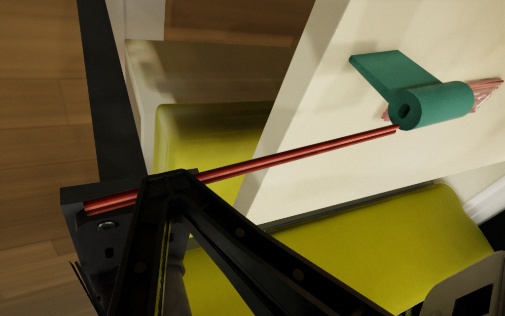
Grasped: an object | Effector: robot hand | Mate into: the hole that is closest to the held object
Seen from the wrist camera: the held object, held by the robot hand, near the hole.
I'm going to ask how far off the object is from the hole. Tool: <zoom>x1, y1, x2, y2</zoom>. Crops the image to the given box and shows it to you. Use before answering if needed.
<zoom>320, 80, 440, 200</zoom>
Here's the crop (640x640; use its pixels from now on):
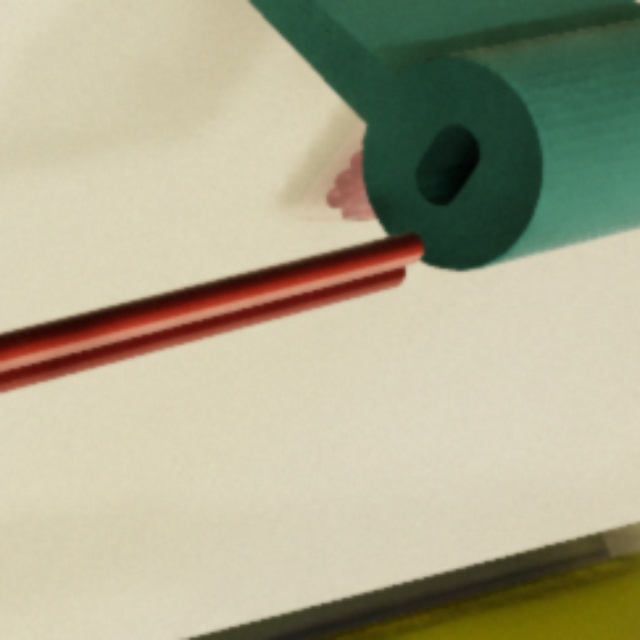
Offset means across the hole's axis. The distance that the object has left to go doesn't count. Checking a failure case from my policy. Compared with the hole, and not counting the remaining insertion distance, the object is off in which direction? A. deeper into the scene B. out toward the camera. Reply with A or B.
B
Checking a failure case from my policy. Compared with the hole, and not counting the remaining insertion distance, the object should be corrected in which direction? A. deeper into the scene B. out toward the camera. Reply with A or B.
A
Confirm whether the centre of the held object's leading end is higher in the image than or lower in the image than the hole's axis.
Lower
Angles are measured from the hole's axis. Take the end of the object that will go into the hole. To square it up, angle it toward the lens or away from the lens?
Toward the lens
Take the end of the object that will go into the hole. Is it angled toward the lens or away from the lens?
Away from the lens
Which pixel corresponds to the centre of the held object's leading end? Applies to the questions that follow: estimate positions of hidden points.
(400, 260)
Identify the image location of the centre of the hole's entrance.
(446, 165)
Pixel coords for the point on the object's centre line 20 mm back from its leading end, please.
(235, 302)
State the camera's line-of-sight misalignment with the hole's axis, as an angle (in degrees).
42
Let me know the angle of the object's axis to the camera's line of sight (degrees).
39
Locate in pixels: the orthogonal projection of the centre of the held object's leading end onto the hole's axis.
(361, 184)
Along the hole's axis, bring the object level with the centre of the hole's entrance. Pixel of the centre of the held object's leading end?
(485, 239)
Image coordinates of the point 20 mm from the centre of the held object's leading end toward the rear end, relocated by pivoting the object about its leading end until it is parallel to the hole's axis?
(221, 303)
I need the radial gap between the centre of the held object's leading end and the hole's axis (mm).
7.7
